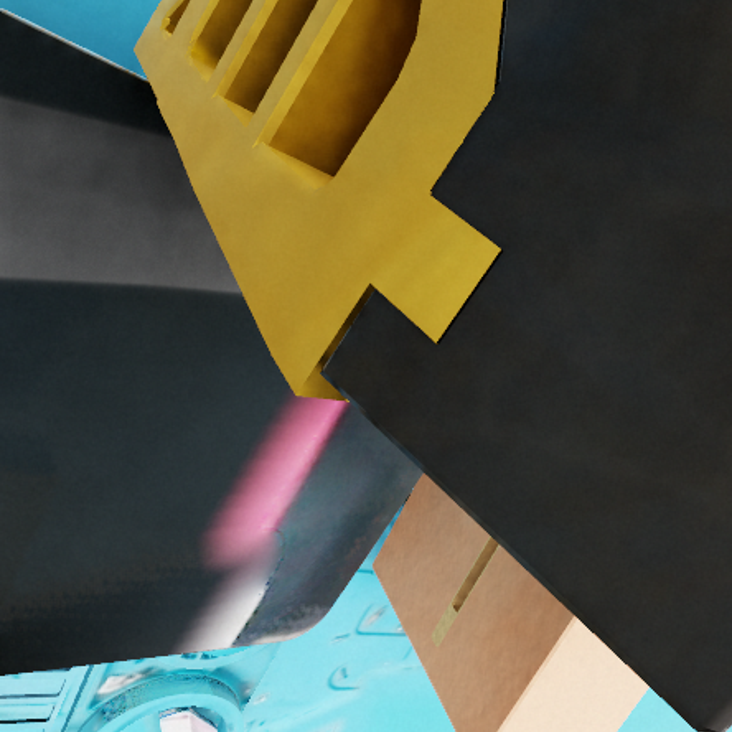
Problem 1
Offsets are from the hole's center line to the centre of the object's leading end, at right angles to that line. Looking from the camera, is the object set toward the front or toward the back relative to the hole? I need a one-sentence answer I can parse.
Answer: It is set toward the front.
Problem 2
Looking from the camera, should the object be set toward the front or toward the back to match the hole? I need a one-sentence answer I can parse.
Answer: It should be set toward the back.
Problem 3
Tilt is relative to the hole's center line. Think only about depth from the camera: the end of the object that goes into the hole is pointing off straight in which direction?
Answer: Away from the camera
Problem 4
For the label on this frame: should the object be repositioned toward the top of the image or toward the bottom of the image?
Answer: Top
